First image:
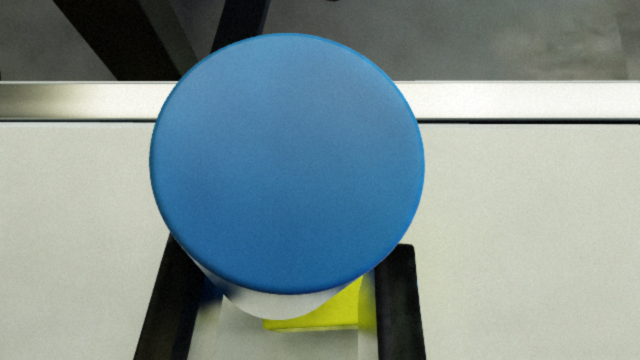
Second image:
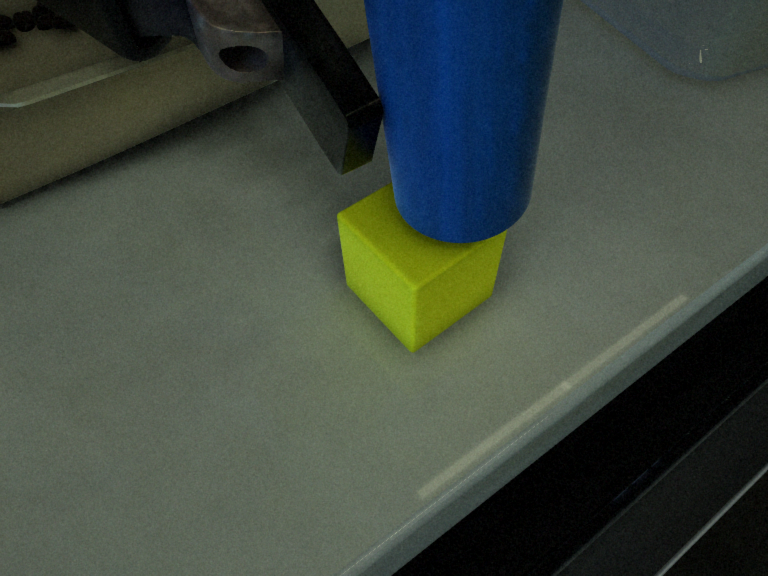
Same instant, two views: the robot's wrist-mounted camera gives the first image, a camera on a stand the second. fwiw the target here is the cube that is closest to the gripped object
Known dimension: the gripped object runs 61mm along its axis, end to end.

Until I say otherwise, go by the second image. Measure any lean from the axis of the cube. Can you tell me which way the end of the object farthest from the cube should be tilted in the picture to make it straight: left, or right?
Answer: Right

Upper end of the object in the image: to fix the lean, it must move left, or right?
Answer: right

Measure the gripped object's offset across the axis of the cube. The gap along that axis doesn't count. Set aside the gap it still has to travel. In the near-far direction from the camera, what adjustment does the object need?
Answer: Move it nearer the camera.

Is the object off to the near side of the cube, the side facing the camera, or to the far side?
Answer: far

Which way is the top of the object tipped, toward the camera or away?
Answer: toward

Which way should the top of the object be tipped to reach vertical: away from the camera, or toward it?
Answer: away
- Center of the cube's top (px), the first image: (323, 261)
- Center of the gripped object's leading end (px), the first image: (279, 248)
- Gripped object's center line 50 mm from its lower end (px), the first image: (291, 183)
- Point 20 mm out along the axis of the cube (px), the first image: (321, 245)
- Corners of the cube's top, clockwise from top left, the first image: (259, 204), (380, 198), (391, 323), (261, 330)
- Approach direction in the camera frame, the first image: [0.02, 0.31, 0.95]
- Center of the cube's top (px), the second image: (421, 218)
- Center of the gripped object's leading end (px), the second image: (462, 189)
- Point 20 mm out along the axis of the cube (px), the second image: (424, 147)
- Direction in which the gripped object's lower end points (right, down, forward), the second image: [0.14, 0.53, 0.84]
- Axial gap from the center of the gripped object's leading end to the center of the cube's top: 4.9 mm
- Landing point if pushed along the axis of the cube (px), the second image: (460, 205)
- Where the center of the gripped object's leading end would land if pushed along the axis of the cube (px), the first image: (281, 252)
